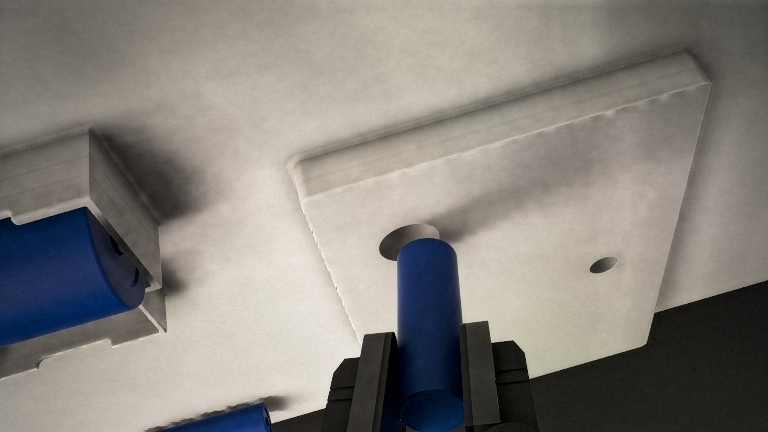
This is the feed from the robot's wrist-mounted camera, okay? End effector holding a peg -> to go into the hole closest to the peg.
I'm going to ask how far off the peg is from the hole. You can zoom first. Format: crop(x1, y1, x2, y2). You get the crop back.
crop(310, 152, 590, 432)
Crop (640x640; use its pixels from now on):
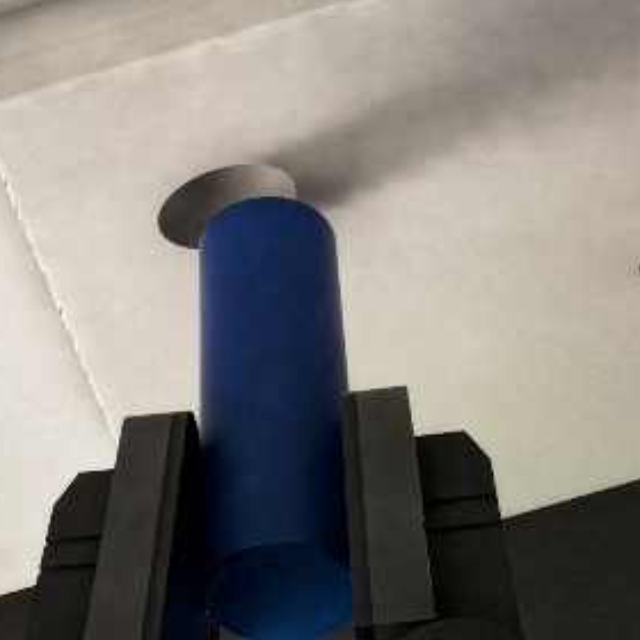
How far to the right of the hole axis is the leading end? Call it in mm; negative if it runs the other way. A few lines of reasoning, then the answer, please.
Leading end at (267, 244), hole at (227, 208)
Gap along the axis ≈ 7.3 mm
Pushed straight in, it lands at (251, 194)
Its miss has a component of 27.2 px to the right
Scale that way ≈ 8.37 px/mm
Offset = 27.2 / 8.37 = 3.2 mm
=> 3.2
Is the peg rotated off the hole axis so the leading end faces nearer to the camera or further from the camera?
Further
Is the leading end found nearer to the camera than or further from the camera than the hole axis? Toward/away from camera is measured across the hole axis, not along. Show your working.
Leading end at (267, 244), hole at (227, 208)
Gap along the axis ≈ 7.3 mm
Pushed straight in, it lands at (251, 194)
Its miss has a component of 6.3 px nearer to the camera
Scale that way ≈ 4.61 px/mm
Offset = 6.3 / 4.61 = 1.4 mm
=> Nearer
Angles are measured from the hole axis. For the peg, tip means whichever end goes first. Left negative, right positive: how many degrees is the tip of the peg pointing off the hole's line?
11°
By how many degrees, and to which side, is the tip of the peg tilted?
11° to the right
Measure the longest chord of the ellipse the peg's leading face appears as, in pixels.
137
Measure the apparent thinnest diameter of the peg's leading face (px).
98
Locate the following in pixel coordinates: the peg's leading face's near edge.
(255, 194)
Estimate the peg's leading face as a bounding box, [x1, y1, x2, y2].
[199, 193, 335, 292]
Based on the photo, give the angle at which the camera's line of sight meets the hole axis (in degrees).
57
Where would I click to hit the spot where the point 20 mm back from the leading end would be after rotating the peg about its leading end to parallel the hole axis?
(314, 391)
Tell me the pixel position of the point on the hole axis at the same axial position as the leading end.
(242, 258)
